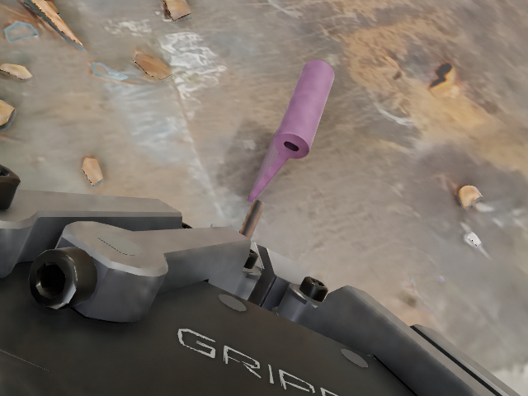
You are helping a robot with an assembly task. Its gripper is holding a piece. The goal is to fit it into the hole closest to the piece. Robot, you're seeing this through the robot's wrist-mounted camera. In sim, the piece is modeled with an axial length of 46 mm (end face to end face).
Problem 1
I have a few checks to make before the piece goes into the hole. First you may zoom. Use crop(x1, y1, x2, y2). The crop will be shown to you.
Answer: crop(180, 100, 350, 270)
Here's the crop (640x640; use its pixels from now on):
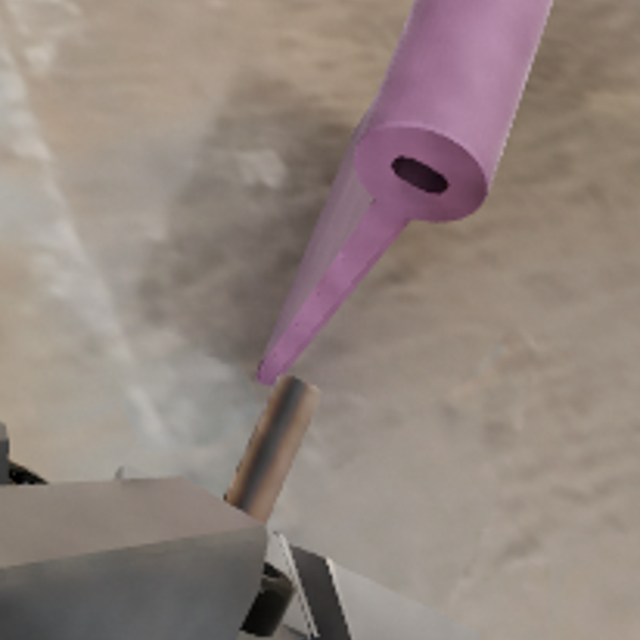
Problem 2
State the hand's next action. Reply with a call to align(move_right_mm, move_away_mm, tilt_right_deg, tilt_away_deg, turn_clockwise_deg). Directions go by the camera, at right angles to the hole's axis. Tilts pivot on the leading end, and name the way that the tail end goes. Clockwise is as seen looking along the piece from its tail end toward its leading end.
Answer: align(3.8, 1.9, 1, -12, 0)
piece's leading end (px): [300, 382]
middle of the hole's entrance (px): [419, 175]
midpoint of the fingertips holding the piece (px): [230, 535]
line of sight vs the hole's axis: 50°
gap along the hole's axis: 30.0 mm
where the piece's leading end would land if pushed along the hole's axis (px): [389, 151]
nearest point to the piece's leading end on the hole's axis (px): [334, 407]
